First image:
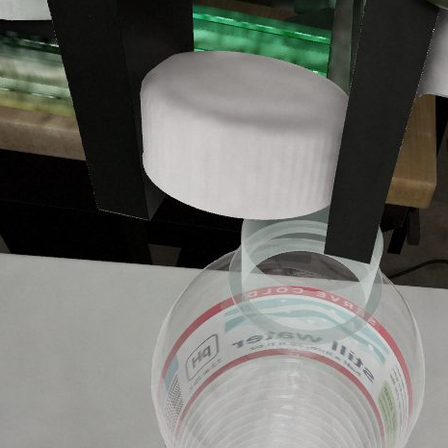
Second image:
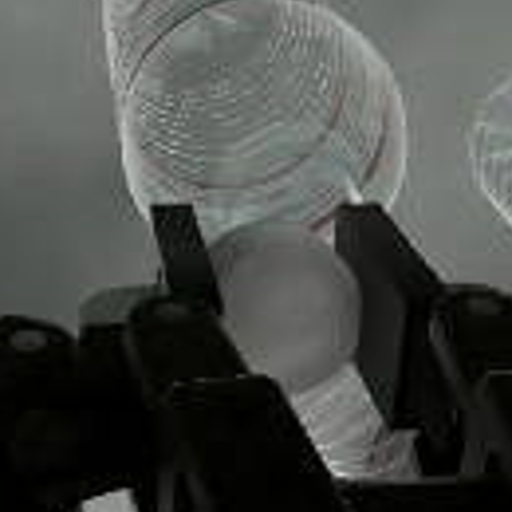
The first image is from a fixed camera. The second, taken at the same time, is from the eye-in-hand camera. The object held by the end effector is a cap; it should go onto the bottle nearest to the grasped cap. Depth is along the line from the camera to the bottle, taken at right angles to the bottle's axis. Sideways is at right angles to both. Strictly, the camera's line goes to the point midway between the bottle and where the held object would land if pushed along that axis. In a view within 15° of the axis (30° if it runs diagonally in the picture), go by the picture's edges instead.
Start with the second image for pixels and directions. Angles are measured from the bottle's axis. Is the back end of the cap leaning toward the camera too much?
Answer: Yes
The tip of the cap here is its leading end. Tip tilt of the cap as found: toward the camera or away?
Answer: As found, the tip is tilted 11° away from the camera.
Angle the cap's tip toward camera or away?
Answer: toward
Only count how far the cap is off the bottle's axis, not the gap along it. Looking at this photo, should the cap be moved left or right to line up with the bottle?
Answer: It should be moved right.
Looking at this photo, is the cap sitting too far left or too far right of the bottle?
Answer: It's sitting too far left.
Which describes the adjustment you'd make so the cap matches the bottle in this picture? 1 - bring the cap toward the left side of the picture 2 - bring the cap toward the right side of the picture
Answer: 2
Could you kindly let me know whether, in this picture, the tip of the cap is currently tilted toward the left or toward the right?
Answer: The tip is tilted toward the left.
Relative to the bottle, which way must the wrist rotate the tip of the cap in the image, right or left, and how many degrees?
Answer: Right, 5 degrees
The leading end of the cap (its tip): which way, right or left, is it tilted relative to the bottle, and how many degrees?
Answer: Left, 5°
